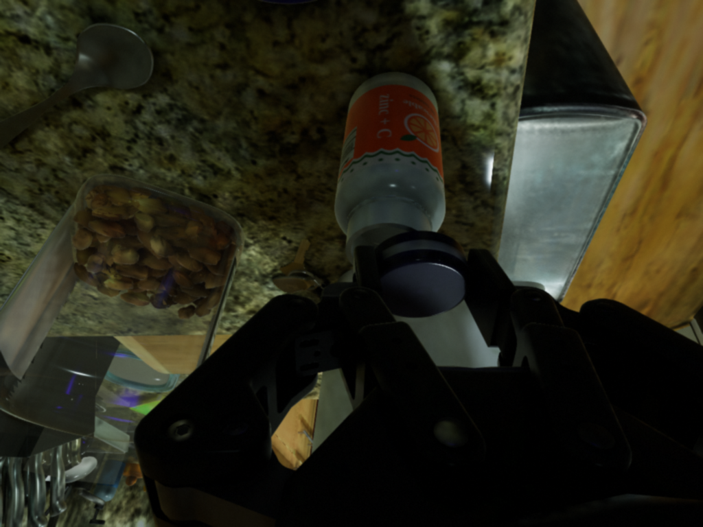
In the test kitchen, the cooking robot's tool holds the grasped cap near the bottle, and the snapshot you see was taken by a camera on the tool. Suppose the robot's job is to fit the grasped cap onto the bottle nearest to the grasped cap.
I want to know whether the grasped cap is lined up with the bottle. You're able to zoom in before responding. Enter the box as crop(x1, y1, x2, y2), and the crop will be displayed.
crop(260, 80, 500, 320)
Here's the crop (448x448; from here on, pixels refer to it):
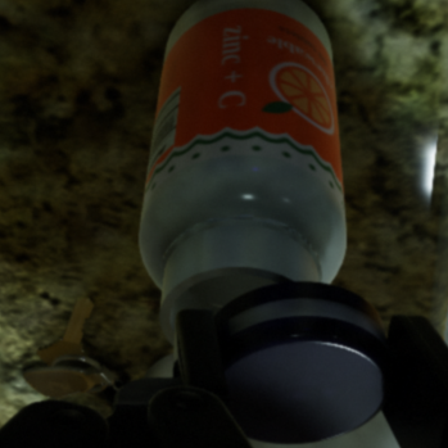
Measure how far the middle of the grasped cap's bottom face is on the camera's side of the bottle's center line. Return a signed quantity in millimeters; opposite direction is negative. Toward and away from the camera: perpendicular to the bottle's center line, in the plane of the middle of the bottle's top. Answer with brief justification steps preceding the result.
Leading end at (291, 342), bottle at (238, 322)
Gap along the axis ≈ 4.9 mm
Pushed straight on, it lands at (291, 325)
Its miss has a component of 3.0 px farther from the camera
Scale that way ≈ 2.86 px/mm
Offset = 3.0 / 2.86 = 1.0 mm
=> -1.0
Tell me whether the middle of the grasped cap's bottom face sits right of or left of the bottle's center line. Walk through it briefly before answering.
Leading end at (291, 342), bottle at (238, 322)
Gap along the axis ≈ 4.9 mm
Pushed straight on, it lands at (291, 325)
Its miss has a component of 52.7 px right
Scale that way ≈ 4.49 px/mm
Offset = 52.7 / 4.49 = 11.7 mm
=> right
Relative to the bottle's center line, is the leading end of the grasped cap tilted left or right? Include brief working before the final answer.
Leading end at (291, 342)
10 mm back along its center line: (295, 378)
If it were straight, that would be at (292, 379)
The difference has a component of 3.1 px right
At about 4.76 px/mm, that's 3.1 / 4.76 = 0.7 mm
Its rear end leans asin(0.7 / 10) = 4° that way, so its leading end points left
=> left
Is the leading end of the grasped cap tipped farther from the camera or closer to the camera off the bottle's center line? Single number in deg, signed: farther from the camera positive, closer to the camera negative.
1
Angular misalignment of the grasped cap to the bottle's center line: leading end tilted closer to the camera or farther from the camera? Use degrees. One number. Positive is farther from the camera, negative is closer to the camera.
1
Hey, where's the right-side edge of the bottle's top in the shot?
(320, 322)
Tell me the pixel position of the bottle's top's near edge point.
(237, 266)
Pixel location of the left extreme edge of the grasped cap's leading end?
(201, 346)
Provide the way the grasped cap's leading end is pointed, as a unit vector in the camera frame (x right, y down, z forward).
[0.01, -0.77, 0.64]
